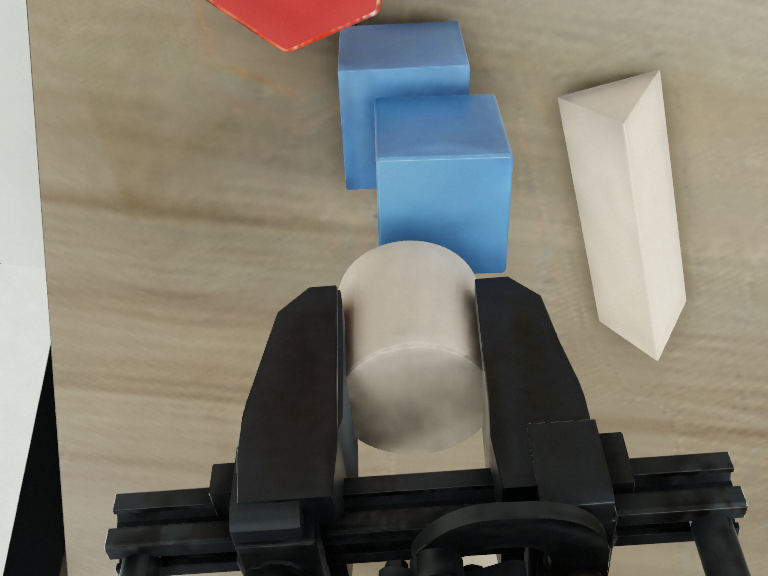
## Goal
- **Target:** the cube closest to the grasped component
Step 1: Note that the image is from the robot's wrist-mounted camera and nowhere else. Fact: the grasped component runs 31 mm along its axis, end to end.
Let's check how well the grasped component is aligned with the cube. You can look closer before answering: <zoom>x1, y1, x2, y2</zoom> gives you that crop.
<zoom>180, 90, 610, 520</zoom>
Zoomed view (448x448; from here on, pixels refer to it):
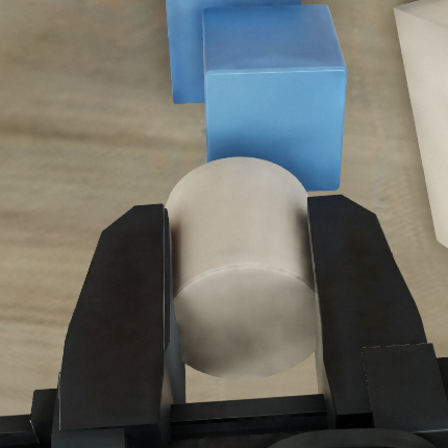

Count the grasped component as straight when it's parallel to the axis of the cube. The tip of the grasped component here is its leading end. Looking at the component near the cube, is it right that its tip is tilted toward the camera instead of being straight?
Yes

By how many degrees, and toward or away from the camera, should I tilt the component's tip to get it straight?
3.8 degrees, away from the camera.

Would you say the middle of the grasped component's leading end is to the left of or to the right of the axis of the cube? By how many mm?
left, 9 mm

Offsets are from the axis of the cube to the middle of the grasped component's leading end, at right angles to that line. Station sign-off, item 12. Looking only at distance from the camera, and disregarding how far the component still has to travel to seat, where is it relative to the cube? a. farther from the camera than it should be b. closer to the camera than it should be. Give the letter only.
a

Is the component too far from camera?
Yes

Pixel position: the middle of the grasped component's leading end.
(237, 214)

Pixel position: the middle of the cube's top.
(274, 134)

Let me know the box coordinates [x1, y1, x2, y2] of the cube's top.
[203, 66, 349, 196]

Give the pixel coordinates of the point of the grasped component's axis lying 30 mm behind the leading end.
(245, 323)

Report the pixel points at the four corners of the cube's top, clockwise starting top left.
(203, 70), (349, 66), (340, 192), (207, 196)

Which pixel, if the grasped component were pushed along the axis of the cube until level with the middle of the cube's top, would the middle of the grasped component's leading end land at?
(236, 193)

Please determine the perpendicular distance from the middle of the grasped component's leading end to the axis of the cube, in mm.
16 mm
